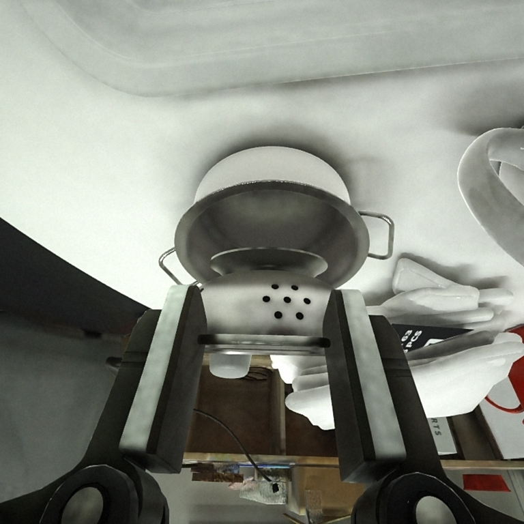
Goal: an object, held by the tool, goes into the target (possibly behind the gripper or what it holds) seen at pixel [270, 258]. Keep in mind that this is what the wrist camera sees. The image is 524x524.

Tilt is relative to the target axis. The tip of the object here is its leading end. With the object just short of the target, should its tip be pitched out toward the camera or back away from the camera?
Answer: Back away from the camera

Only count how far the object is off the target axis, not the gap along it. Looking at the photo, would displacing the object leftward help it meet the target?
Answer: No

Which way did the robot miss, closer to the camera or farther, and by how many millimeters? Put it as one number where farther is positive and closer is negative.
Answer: -8 mm
